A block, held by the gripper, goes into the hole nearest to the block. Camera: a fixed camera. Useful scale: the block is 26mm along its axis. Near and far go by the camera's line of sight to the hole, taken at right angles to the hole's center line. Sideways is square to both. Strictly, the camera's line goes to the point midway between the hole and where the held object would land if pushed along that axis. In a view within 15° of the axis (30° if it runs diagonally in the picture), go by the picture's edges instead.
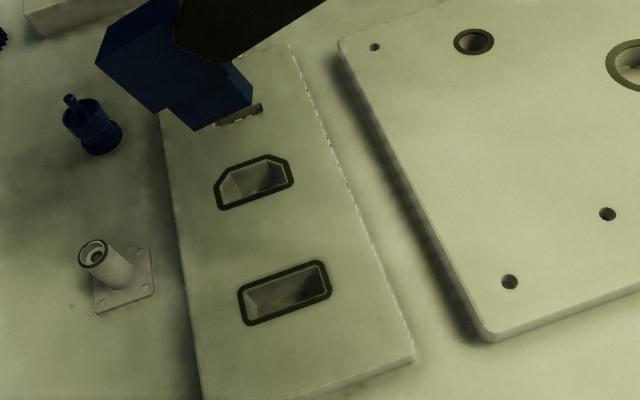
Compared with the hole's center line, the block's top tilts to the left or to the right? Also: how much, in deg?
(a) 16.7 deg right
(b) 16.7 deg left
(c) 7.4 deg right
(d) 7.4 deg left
b
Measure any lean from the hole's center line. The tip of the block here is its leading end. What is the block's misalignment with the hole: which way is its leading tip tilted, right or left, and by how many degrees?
Right, 16.7 degrees
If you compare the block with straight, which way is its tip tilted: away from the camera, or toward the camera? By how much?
Toward the camera, 10.5 degrees
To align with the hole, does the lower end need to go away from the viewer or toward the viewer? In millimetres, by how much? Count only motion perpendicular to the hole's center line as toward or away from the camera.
away, 3.5 mm
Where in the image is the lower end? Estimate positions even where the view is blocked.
(223,106)
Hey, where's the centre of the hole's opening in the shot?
(251,179)
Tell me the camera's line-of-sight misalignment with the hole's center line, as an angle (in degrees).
39.2 deg
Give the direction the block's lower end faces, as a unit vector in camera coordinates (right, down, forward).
[0.49, 0.50, 0.71]
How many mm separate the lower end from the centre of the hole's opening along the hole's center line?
32.9 mm
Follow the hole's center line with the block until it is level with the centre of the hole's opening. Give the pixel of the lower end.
(261,185)
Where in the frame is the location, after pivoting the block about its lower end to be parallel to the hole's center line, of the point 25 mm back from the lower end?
(179,16)
